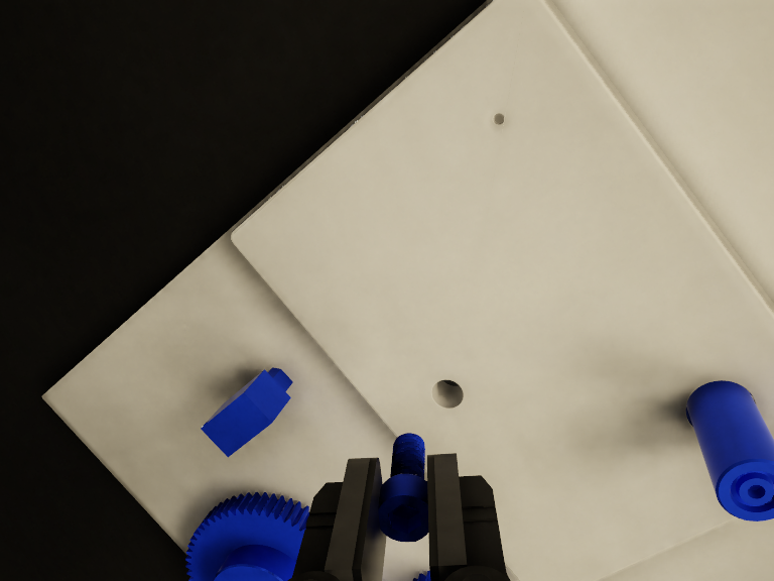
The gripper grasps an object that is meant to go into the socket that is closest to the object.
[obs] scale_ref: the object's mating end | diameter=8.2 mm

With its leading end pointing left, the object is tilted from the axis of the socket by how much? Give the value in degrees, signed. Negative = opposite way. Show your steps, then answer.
Leading end at (409, 446)
20 mm back along its center line: (406, 495)
If it were straight, that would be at (391, 493)
The difference has a component of 14.7 px right
At about 4.37 px/mm, that's 14.7 / 4.37 = 3.4 mm
Its rear end leans asin(3.4 / 20) = 10° that way, so its leading end points left
Final answer: 10
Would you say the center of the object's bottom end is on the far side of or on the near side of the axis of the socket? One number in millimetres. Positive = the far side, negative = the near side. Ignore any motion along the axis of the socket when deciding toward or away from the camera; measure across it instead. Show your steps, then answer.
Leading end at (409, 446), socket at (447, 394)
Gap along the axis ≈ 26.9 mm
Pushed straight in, it lands at (427, 396)
Its miss has a component of 8.8 px to the far side
Scale that way ≈ 3.0 px/mm
Offset = 8.8 / 3.0 = 2.9 mm
Final answer: 2.9
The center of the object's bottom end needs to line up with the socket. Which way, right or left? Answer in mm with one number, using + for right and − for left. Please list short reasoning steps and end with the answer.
Leading end at (409, 446), socket at (447, 394)
Gap along the axis ≈ 26.9 mm
Pushed straight in, it lands at (427, 396)
Its miss has a component of 17.6 px left
Scale that way ≈ 3.46 px/mm
Offset = 17.6 / 3.46 = 5.1 mm
Final answer: 5.1
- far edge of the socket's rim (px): (442, 407)
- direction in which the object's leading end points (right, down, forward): [0.06, -0.35, 0.93]
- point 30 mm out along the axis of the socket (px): (428, 451)
